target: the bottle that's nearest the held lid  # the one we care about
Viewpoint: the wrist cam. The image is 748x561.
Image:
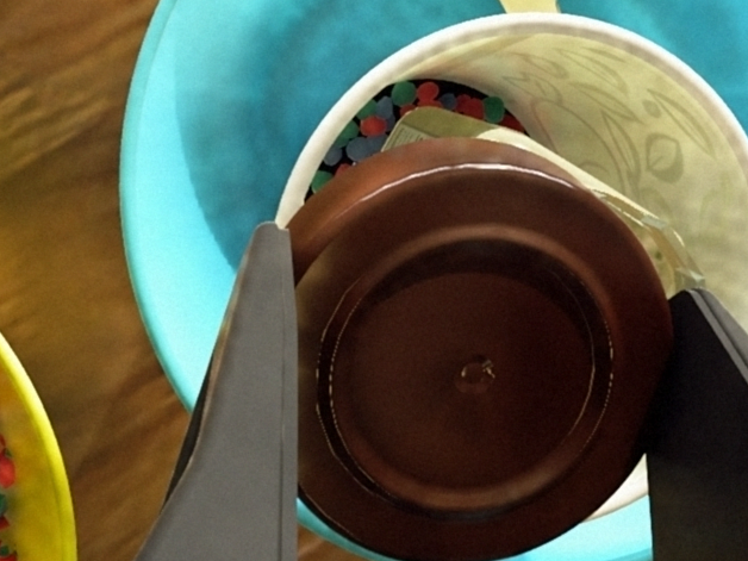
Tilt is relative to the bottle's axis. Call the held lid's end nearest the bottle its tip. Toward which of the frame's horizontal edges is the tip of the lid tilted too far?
Toward the top edge

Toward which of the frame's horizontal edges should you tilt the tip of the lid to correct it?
Toward the bottom edge

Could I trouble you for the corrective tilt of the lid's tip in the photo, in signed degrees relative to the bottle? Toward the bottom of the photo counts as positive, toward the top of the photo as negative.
+7°

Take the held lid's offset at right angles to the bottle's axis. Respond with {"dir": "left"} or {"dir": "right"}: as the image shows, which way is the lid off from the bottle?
{"dir": "left"}

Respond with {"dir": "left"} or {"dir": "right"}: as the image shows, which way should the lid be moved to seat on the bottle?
{"dir": "right"}

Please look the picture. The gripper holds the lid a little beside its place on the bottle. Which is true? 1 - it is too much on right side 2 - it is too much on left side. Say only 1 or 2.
2

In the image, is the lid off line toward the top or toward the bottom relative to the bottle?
Toward the top

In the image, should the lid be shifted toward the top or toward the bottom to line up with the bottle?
Toward the bottom

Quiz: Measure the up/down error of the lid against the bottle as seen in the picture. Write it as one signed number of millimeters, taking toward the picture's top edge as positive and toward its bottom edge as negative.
+9.5 mm
